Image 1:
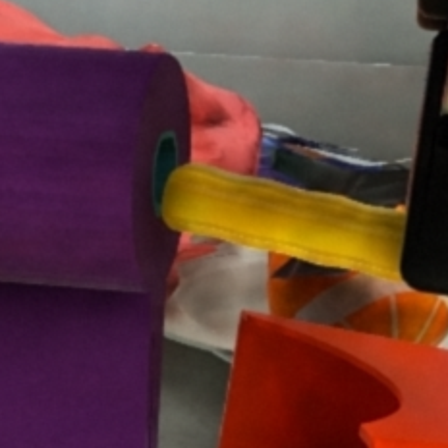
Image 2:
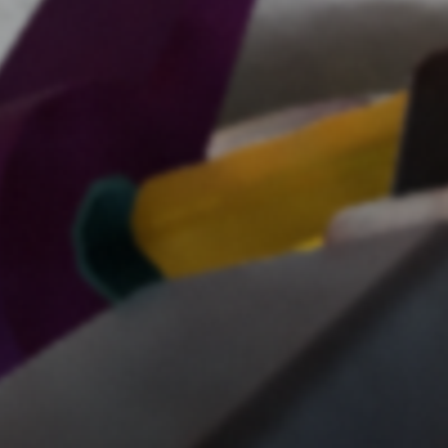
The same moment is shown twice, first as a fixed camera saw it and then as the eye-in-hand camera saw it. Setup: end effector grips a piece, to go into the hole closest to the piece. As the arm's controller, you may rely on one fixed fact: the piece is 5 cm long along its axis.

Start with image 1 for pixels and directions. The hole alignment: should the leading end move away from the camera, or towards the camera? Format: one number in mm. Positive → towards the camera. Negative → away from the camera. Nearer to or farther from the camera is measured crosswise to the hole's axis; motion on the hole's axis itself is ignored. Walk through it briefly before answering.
Image 1: leading end at [170, 191], hole at [165, 172]
Image 2: leading end at [155, 234], hole at [126, 245]
Let g be the gap along the axis, d the offset away from image 1's camera, and s the offset downward in image 1
s ≈ 3.0 mm
In image 1 it looks 1.0 mm out along the axis: 0.97 g + 0.23 d = 1.0
In image 2 it looks -0.4 mm across the axis (down is positive): -0.79 d - 0.61 s = -0.4
Solving: g = 1.5 mm, d = -1.8 mm
Answer: -1.8
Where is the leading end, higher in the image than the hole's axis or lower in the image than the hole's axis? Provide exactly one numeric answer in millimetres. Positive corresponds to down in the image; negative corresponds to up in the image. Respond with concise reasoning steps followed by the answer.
Leading end at [170, 191], hole at [165, 172]
Gap along the axis ≈ 1.5 mm
Pushed straight in, it lands at [161, 191]
Its miss has a component of 18.5 px down in the image
Scale that way ≈ 6.11 px/mm
Offset = 18.5 / 6.11 = 3.0 mm
Answer: 3.0
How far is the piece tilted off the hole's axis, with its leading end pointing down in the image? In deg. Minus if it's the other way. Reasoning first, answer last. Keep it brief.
Leading end at [170, 191]
30 mm back along its center line: [350, 234]
If it were straight, that would be at [354, 205]
The difference has a component of 29.2 px down in the image
At about 6.25 px/mm, that's 29.2 / 6.25 = 4.7 mm
Its rear end leans asin(4.7 / 30) = 9° that way, so its leading end points up in the image
Answer: -9
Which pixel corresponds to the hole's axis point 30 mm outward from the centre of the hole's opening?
[347, 185]
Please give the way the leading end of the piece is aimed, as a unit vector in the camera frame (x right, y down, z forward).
[-0.97, -0.23, 0.08]
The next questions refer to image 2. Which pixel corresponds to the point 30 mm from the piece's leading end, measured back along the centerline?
[379, 160]
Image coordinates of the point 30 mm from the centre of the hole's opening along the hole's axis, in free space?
[337, 194]
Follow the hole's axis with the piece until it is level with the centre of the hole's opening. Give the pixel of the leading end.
[146, 237]
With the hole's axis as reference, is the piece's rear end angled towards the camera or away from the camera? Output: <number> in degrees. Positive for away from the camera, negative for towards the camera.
8
